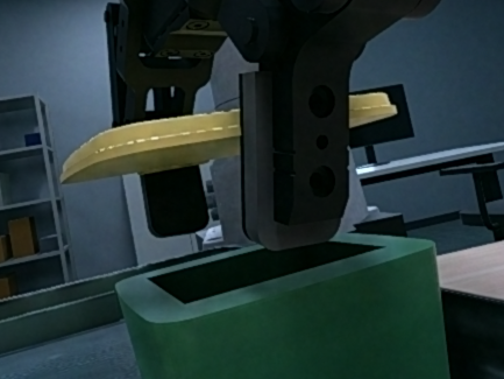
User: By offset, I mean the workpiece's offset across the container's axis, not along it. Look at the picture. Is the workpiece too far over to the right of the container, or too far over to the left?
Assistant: left
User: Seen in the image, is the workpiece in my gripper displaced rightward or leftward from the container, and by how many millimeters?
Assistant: Leftward, 6 mm
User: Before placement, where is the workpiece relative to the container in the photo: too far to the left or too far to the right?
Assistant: It's too far to the left.
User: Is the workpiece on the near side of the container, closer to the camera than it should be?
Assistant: Yes
